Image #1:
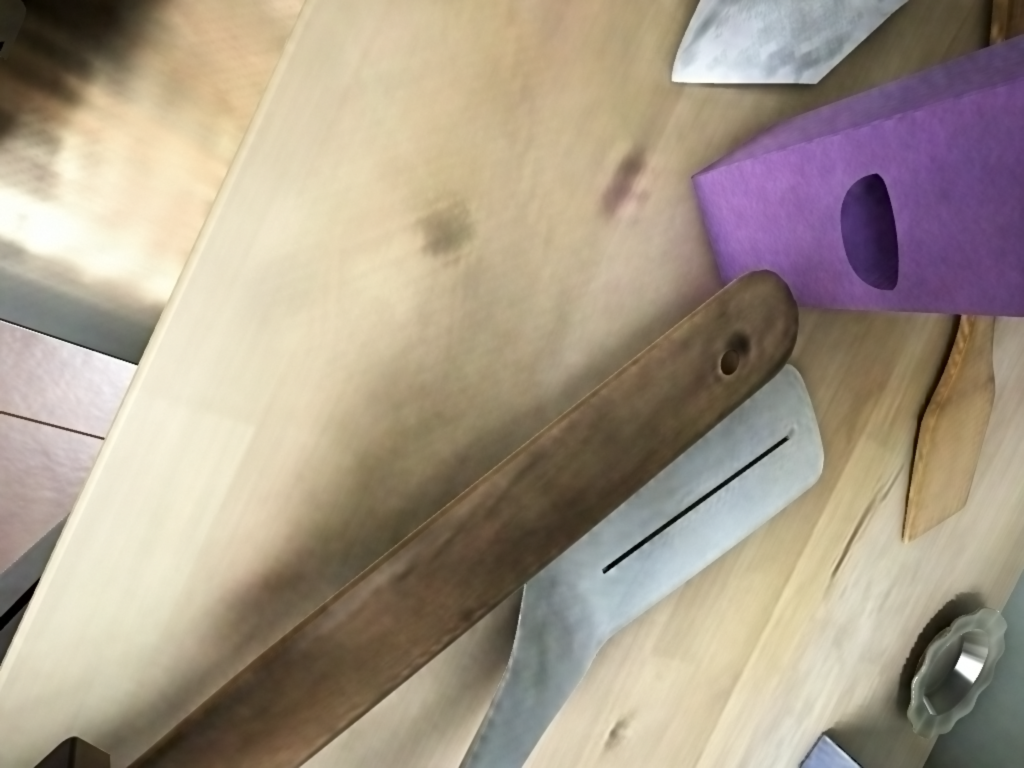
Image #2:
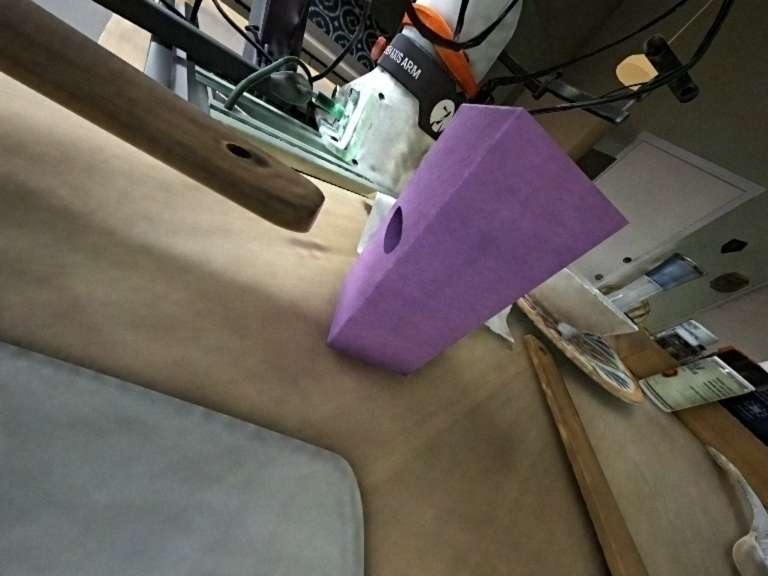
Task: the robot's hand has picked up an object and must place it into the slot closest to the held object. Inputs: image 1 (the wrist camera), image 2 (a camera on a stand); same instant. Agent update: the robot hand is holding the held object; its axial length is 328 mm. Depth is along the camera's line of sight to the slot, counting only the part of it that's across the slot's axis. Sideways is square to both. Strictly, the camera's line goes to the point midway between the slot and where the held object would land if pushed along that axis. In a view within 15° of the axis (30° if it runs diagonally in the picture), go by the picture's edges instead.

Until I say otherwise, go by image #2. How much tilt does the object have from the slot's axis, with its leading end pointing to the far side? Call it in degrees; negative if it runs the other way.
1
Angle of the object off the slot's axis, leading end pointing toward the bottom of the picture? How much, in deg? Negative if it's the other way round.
1
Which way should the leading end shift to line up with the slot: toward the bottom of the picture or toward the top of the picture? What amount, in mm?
up, 9.1 mm
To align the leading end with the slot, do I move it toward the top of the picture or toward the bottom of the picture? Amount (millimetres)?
up, 9.1 mm
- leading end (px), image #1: (777, 306)
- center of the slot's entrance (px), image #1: (868, 236)
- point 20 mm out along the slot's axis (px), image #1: (814, 278)
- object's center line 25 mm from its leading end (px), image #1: (709, 360)
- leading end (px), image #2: (316, 217)
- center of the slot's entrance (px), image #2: (392, 230)
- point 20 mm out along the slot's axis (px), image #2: (341, 198)
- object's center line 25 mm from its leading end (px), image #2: (232, 167)
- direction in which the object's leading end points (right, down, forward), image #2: [0.83, 0.45, 0.33]
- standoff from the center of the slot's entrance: 23.9 mm
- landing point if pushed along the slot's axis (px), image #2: (380, 254)
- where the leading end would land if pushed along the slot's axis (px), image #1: (839, 258)
